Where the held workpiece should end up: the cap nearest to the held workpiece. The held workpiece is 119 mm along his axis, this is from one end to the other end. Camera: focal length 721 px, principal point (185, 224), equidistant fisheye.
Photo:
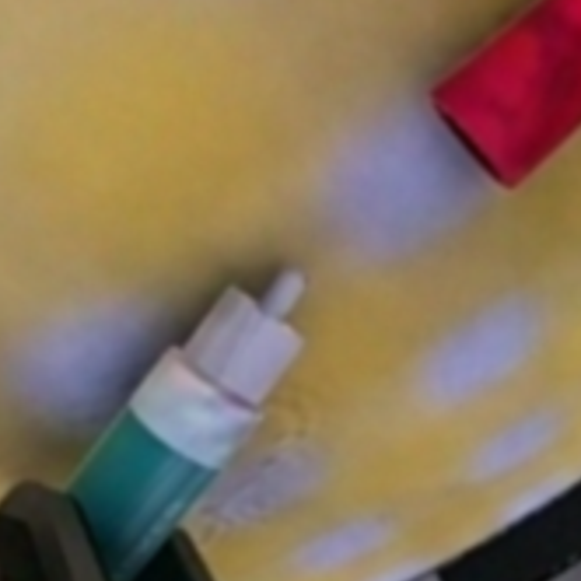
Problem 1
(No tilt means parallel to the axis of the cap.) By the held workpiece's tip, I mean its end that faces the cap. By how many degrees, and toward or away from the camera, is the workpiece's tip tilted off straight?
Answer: 13 degrees, away from the camera.
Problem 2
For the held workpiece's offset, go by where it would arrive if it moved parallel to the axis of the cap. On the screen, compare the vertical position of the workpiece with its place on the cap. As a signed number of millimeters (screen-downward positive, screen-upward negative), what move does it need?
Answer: +1.8 mm
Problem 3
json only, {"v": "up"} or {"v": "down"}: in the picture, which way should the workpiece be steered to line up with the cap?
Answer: {"v": "down"}
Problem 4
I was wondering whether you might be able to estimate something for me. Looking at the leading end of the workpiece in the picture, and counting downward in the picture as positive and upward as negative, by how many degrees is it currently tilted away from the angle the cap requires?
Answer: -14°
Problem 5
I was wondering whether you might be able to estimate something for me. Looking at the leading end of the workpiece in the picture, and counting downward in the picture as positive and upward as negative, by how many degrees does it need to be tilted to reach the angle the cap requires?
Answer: +14°
